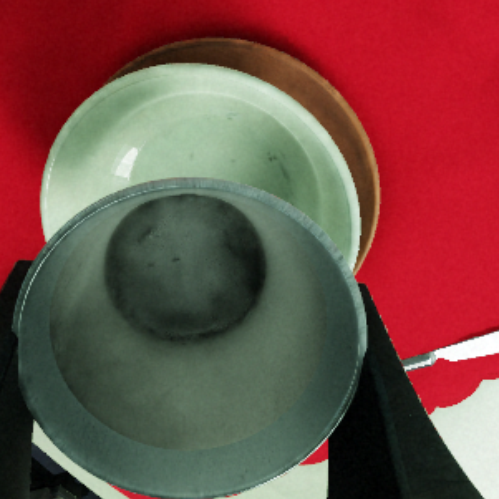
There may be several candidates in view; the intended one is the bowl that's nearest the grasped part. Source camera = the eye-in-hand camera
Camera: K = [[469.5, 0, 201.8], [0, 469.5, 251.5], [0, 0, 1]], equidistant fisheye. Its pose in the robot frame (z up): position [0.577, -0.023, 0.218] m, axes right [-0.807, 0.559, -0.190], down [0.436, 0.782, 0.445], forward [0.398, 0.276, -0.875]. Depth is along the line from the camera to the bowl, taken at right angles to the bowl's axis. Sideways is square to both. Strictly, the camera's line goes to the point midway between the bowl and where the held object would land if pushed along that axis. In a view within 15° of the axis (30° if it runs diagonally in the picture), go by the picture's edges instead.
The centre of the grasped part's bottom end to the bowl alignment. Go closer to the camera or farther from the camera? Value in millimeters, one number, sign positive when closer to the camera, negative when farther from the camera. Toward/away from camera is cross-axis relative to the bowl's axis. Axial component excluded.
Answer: +7.2
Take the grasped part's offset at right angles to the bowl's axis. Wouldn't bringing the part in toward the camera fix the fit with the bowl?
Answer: Yes
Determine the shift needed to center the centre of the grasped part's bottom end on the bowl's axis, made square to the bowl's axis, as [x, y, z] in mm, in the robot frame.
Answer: [-4.1, -7.1, 0.0]
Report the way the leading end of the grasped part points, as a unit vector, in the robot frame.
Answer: [0.33, 0.06, -0.94]
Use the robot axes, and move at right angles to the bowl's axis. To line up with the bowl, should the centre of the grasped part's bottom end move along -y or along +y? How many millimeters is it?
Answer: 7.1 mm -y
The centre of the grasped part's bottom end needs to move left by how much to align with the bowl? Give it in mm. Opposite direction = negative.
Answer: +3.9
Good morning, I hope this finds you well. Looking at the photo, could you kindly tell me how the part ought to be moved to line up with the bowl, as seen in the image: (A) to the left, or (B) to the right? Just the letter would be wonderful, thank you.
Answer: A
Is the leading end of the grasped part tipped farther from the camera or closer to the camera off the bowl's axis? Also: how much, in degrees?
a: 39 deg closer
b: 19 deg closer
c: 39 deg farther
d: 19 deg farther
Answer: d
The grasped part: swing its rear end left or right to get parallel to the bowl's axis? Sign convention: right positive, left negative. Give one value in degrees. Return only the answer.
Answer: -7
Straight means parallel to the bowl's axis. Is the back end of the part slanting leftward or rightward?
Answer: It slants rightward.
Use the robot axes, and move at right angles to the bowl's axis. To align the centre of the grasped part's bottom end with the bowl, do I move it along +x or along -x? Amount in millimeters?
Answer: 4.1 mm -x
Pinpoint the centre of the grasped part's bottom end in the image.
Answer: [185, 268]
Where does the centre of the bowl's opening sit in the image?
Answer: [189, 235]
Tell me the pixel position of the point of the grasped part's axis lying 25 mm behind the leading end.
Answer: [186, 289]
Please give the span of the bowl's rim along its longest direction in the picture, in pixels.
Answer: 311
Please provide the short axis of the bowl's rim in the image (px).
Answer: 278
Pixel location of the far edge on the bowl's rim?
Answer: [137, 343]
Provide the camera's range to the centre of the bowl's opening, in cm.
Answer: 17.8 cm
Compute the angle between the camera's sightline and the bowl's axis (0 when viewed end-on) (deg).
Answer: 28
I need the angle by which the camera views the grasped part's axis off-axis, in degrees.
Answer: 15
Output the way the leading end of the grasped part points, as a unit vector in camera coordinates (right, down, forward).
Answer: [-0.05, -0.22, 0.97]
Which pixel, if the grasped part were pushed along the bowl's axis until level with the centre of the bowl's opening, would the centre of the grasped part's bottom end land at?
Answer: [191, 255]
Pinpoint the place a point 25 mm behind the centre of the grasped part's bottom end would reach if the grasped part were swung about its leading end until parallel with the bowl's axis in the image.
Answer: [168, 305]
